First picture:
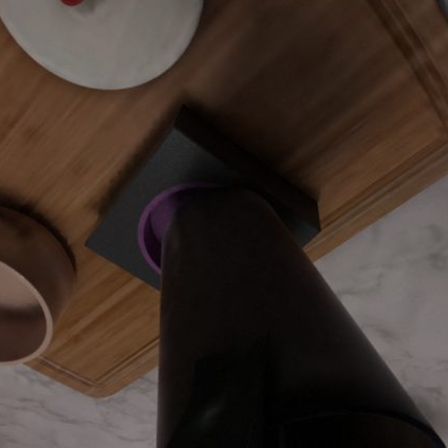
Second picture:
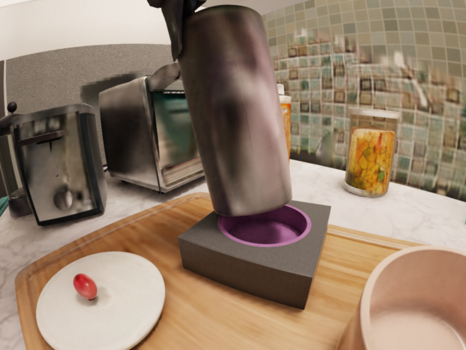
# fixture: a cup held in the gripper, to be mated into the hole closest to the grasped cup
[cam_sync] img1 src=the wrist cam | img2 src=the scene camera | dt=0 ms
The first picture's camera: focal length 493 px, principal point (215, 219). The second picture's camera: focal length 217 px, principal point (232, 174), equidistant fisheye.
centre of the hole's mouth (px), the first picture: (201, 239)
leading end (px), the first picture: (220, 240)
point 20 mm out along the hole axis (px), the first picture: (197, 259)
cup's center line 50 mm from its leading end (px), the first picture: (235, 288)
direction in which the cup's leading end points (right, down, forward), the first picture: [-0.14, -0.44, 0.88]
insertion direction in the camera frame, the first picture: [0.10, -0.55, 0.83]
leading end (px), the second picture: (253, 204)
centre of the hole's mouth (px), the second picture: (264, 219)
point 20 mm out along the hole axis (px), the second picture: (264, 199)
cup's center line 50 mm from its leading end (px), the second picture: (243, 149)
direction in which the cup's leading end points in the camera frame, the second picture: [0.18, 0.98, 0.08]
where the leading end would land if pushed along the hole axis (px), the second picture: (253, 214)
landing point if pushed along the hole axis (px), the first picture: (222, 231)
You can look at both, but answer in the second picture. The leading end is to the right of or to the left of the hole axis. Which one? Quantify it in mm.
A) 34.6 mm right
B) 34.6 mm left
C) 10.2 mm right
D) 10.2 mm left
D
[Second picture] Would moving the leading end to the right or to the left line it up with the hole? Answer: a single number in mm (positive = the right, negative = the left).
10.2
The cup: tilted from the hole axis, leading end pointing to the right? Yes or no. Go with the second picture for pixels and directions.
yes
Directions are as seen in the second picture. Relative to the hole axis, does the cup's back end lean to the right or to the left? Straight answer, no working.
left
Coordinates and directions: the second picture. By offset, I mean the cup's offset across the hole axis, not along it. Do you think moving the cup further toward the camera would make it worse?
No
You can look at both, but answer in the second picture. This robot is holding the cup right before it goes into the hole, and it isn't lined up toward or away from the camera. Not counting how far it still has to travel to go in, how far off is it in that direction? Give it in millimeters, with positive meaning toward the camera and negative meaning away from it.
-10.9 mm
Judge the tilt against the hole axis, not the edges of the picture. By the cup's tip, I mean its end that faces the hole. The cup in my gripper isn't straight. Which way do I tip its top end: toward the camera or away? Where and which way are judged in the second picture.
Toward the camera.
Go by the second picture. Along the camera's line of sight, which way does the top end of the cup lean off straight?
Away from the camera
